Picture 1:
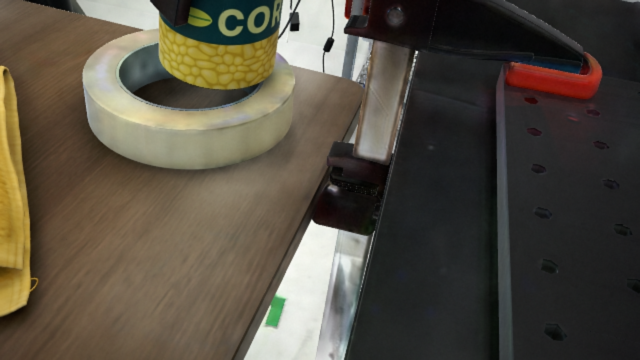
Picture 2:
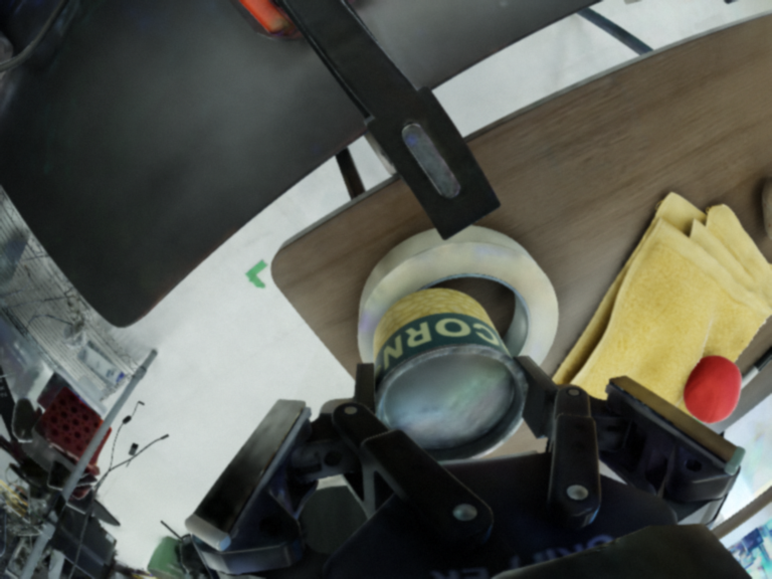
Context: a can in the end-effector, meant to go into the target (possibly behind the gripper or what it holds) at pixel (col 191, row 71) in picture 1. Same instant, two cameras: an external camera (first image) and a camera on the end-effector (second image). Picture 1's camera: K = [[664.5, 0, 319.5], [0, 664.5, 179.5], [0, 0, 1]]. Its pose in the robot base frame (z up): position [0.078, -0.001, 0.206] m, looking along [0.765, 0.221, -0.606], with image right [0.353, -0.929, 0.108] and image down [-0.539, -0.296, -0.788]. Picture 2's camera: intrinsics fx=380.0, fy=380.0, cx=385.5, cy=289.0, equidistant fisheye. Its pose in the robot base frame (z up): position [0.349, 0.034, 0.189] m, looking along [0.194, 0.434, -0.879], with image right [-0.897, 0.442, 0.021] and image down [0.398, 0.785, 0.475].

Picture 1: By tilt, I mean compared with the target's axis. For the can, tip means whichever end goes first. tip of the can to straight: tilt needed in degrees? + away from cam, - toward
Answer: -4°
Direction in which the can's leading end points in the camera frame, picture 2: [-0.03, -0.40, 0.92]
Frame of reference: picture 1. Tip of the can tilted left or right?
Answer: Left
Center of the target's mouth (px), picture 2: (462, 339)
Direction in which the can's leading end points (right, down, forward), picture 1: [-0.16, 0.74, 0.65]
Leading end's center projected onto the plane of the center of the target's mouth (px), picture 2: (432, 337)
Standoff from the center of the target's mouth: 4.8 mm
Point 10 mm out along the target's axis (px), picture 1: (191, 55)
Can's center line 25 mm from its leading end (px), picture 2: (441, 370)
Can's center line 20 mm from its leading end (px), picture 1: (219, 25)
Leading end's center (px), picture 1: (217, 57)
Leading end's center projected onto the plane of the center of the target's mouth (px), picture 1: (217, 65)
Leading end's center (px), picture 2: (433, 343)
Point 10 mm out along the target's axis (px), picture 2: (465, 350)
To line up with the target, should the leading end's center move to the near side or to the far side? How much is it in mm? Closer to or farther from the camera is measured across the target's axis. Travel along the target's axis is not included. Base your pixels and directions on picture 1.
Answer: 8.2 mm to the near side
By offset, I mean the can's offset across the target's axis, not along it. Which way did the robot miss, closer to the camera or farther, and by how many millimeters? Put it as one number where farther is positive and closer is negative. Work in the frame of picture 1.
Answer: +8.2 mm
